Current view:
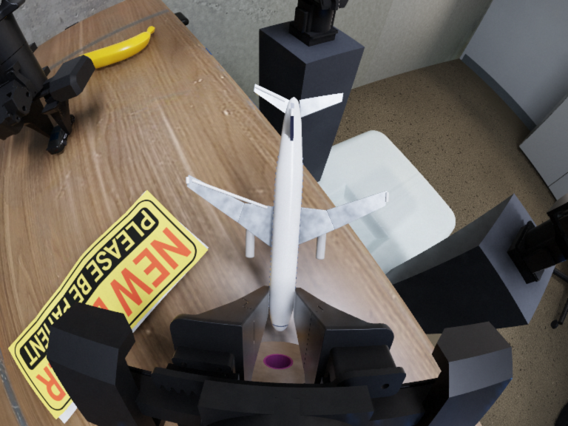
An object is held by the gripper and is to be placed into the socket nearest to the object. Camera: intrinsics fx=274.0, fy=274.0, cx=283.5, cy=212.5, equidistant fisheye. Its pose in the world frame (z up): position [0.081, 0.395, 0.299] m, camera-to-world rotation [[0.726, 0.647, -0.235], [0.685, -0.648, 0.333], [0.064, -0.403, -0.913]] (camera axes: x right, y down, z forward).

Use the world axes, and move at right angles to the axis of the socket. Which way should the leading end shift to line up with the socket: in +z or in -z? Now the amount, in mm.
-z, 2.5 mm
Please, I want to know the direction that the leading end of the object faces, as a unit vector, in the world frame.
[0.59, -0.65, -0.49]
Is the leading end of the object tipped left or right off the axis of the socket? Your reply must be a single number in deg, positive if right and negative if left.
0.5
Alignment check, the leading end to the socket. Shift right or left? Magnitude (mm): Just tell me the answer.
right, 0.4 mm
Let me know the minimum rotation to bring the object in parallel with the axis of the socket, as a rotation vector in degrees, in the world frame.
[-3, -2, -1]
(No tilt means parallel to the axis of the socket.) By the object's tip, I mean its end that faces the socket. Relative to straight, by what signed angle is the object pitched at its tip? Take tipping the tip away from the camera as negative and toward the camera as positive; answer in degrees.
-3.4°
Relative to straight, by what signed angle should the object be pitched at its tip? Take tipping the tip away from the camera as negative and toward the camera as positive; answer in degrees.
+3.4°
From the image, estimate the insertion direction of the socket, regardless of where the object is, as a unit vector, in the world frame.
[0.60, -0.68, -0.43]
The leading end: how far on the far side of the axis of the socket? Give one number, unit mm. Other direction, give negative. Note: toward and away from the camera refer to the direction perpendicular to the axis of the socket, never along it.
-2.8
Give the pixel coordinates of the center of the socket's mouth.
(278, 361)
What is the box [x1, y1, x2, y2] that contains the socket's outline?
[265, 354, 291, 368]
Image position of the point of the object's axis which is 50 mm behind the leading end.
(283, 256)
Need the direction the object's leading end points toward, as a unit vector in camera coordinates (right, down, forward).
[-0.05, 0.99, 0.09]
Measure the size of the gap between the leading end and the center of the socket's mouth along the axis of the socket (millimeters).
25.8 mm
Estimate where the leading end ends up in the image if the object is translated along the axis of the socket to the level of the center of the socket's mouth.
(277, 363)
